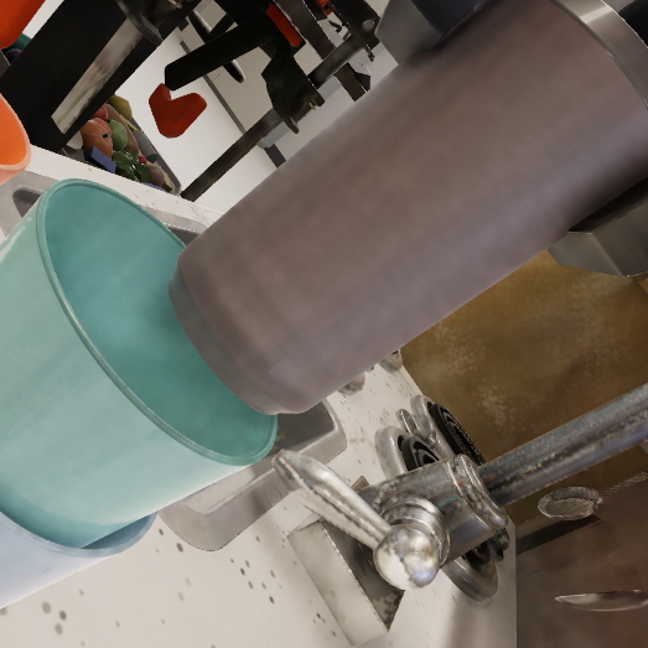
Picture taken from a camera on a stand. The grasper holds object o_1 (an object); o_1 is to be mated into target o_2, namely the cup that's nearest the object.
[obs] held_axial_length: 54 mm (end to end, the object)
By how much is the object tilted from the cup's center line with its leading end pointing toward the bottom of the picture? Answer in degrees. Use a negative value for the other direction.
1.4

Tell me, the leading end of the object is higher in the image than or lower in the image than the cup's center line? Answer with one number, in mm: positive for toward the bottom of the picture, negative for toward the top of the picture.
8

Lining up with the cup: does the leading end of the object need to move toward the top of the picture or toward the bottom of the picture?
Up

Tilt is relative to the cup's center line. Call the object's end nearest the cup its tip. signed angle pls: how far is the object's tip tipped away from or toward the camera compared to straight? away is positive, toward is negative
-4.2°

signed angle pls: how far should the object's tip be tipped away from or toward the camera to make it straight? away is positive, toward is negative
+4.2°

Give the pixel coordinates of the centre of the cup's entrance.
(169,312)

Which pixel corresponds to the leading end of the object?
(224,343)

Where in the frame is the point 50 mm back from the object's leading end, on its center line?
(562,86)

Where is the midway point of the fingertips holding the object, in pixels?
(483,146)

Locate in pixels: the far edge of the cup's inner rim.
(213,286)

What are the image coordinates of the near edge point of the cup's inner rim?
(100,353)

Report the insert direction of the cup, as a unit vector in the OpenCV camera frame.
[-0.72, 0.56, 0.42]

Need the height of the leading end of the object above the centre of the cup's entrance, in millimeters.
4 mm

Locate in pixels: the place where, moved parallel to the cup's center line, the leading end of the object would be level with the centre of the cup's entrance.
(205,357)

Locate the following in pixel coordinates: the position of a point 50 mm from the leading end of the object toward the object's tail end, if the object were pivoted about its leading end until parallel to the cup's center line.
(578,89)

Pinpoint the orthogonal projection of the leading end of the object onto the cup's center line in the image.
(188,297)
